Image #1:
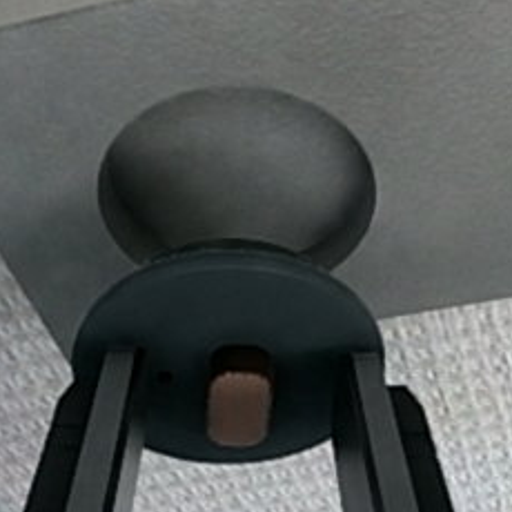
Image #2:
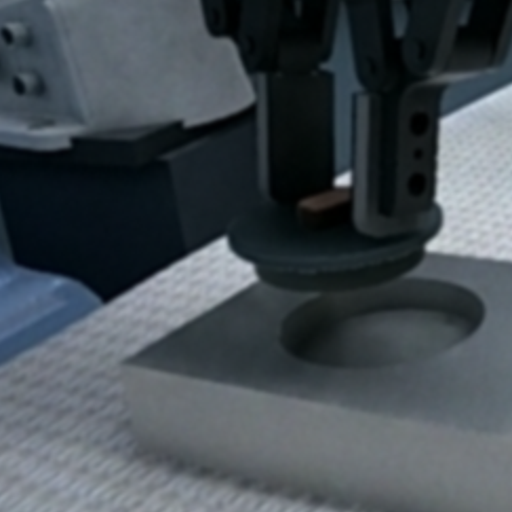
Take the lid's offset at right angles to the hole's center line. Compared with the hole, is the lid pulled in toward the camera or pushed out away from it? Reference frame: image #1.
Pushed out
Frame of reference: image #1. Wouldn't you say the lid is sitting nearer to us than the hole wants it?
No
